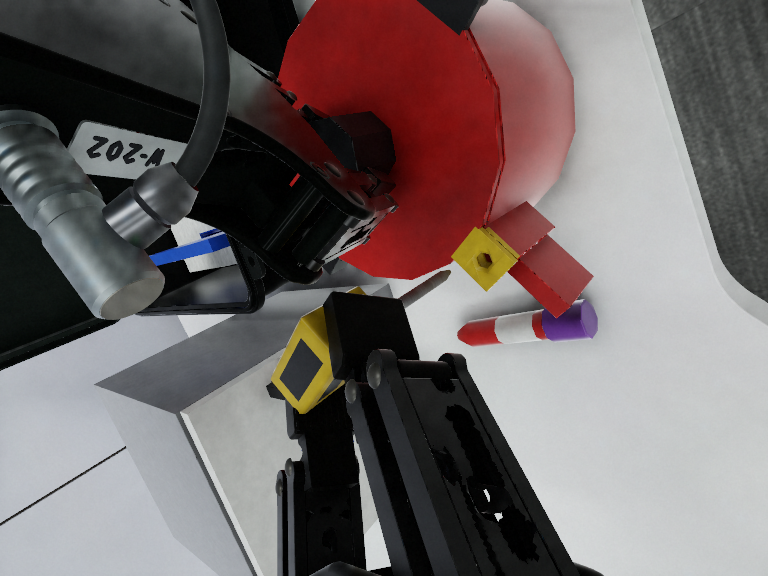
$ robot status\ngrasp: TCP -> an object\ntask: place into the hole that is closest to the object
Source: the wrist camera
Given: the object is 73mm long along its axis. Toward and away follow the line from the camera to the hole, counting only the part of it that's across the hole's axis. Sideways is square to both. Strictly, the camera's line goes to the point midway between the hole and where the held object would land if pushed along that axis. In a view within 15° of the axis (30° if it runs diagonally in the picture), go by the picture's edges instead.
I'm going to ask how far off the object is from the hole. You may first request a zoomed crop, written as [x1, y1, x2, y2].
[360, 190, 490, 320]
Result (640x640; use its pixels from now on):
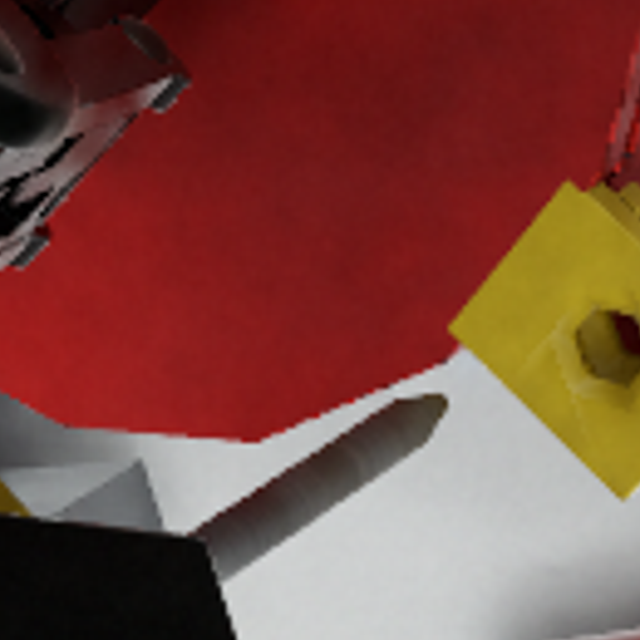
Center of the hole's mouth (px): (604, 352)
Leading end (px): (441, 401)
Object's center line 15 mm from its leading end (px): (332, 474)
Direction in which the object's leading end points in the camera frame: [0.61, -0.36, 0.71]
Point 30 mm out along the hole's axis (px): (400, 502)
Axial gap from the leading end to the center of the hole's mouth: 14.3 mm
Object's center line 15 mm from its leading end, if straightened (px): (331, 477)
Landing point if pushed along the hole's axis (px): (534, 337)
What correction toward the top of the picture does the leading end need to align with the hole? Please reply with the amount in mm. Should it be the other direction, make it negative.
-4.1
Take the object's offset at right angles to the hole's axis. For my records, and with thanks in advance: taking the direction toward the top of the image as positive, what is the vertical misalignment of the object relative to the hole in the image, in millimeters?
+4.1 mm
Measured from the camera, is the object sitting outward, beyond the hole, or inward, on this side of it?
Outward
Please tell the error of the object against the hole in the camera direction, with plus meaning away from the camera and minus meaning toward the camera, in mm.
+4.3 mm
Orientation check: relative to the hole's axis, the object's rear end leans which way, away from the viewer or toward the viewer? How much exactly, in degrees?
1° toward
